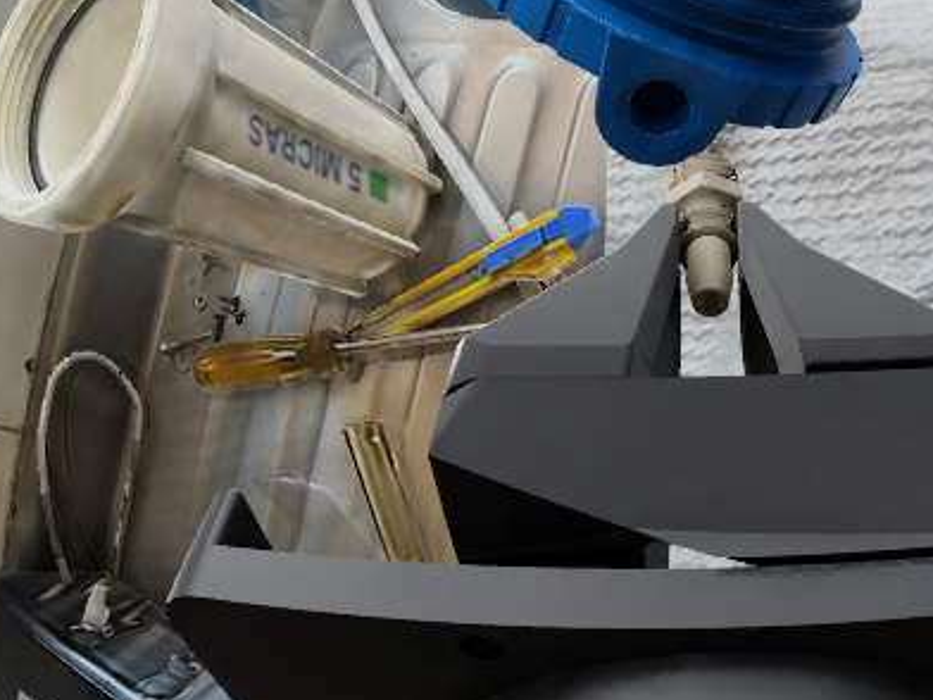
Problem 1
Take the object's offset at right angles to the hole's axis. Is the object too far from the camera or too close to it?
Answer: Too far from the camera, by 6.6 mm.
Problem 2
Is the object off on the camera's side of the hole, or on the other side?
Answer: the other side
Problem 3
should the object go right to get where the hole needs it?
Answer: no
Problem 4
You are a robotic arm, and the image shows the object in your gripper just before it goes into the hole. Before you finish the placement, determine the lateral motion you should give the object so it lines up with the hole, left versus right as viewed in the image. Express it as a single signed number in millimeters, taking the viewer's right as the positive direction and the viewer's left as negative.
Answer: -8.9 mm
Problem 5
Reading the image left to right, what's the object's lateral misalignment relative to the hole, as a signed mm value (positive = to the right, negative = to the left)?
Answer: +8.9 mm
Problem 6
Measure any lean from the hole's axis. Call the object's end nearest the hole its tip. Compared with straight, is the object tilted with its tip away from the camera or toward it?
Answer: It's tilted with its tip away from the camera.
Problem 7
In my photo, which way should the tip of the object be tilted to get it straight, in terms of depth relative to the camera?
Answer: Toward the camera
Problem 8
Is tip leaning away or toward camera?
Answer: away
